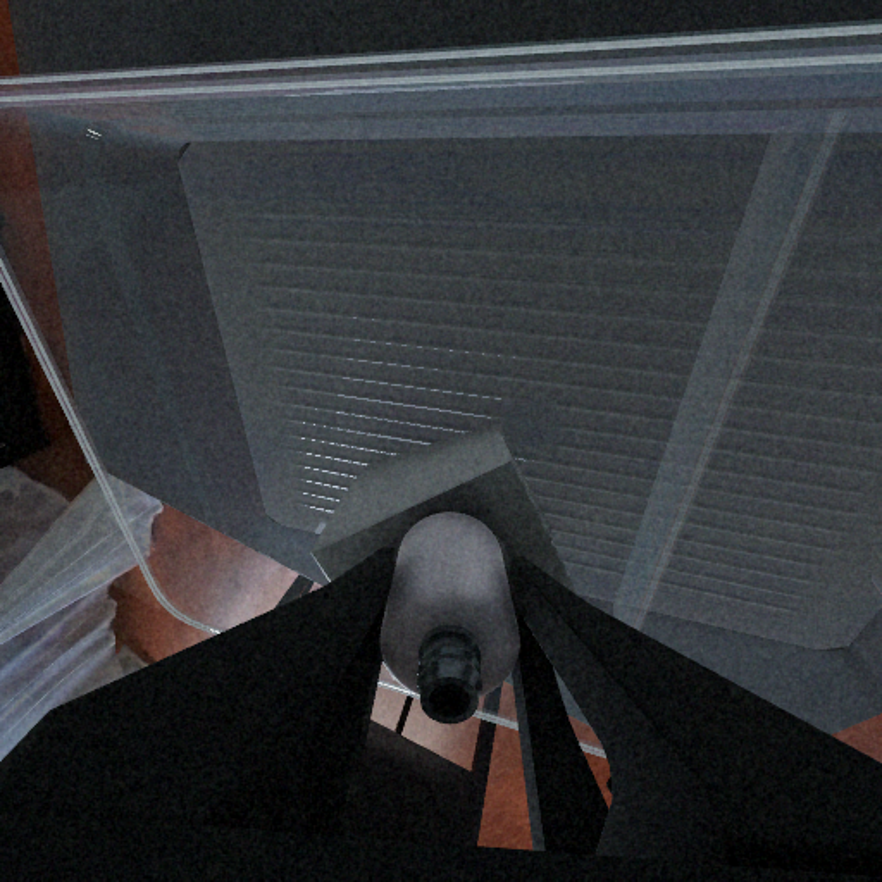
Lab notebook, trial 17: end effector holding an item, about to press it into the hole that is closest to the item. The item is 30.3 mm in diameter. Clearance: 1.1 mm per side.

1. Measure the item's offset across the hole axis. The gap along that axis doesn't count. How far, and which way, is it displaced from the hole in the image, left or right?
1.6 mm left
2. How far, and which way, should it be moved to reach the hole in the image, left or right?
1.6 mm right
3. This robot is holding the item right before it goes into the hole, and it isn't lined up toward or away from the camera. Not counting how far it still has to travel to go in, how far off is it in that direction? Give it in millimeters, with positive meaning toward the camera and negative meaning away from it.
+4.4 mm
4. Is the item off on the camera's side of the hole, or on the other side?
the camera's side
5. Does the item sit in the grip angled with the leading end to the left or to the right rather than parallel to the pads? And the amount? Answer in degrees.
0 degrees
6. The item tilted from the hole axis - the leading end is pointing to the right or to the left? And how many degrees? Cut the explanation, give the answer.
0 degrees
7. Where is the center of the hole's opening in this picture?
(455, 567)
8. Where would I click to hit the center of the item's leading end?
(449, 556)
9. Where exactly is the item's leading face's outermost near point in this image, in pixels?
(448, 510)
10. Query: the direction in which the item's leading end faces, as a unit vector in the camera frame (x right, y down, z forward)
[0.02, -0.26, 0.96]
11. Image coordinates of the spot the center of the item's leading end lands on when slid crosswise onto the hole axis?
(455, 569)
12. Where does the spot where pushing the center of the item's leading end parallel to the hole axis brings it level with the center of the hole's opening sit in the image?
(449, 554)
